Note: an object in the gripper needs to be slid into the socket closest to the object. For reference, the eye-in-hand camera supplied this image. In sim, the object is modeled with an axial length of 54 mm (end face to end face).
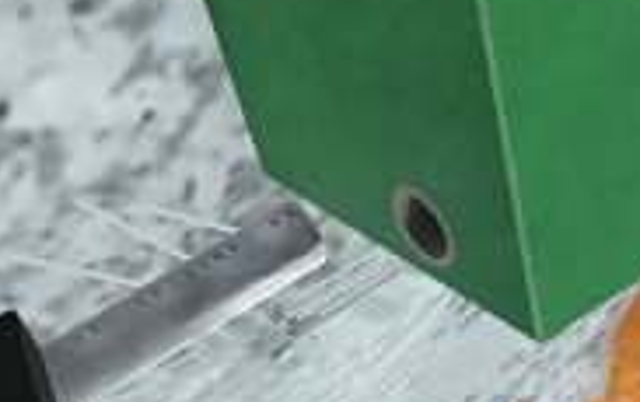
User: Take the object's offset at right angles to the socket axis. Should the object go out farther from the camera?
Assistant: Yes

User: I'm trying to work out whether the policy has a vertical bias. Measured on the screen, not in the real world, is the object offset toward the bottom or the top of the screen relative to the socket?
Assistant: Top
